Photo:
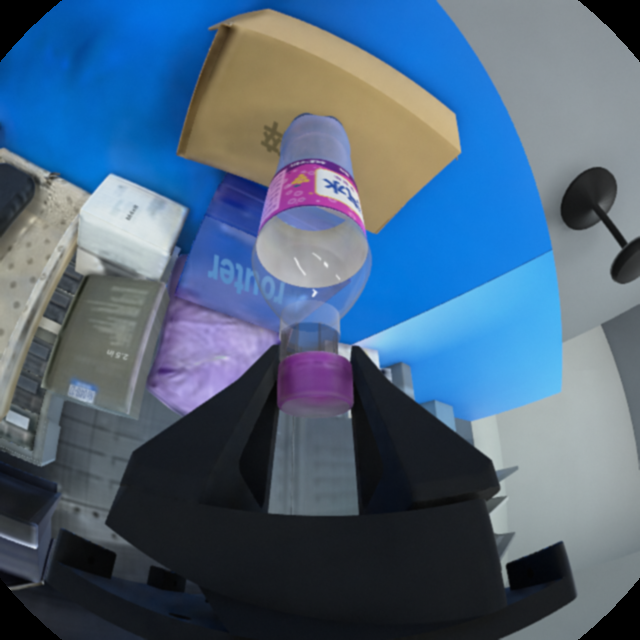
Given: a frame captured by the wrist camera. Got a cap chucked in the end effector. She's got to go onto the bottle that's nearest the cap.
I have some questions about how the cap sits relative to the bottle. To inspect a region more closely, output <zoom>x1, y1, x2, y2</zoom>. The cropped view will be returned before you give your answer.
<zoom>240, 330, 360, 450</zoom>
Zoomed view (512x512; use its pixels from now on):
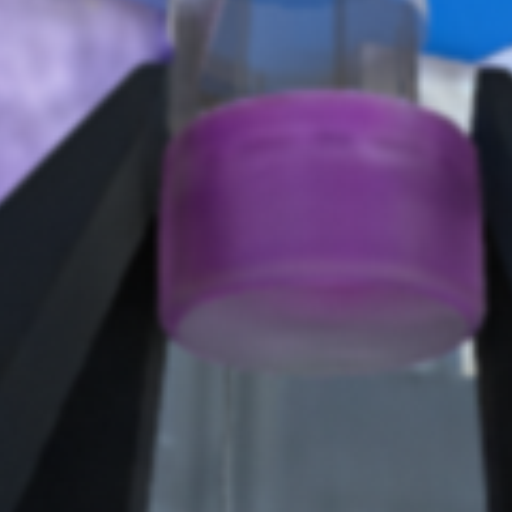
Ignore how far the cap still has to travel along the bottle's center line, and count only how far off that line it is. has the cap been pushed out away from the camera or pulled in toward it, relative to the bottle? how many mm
pushed out away from the camera, 1.6 mm
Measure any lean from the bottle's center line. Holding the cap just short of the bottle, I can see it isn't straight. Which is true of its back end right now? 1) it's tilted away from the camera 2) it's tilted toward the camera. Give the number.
2
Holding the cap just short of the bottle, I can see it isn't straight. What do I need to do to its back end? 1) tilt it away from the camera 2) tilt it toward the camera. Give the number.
1
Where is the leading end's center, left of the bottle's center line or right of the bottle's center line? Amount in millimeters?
2.4 mm right
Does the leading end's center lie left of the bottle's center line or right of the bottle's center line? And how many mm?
2.4 mm right
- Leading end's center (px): (320, 166)
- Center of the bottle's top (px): (295, 145)
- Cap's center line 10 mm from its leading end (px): (321, 263)
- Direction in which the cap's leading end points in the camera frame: [-0.02, -0.81, 0.59]
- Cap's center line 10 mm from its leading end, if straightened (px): (320, 266)
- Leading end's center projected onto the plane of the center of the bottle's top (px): (320, 152)
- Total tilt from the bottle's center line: 4°
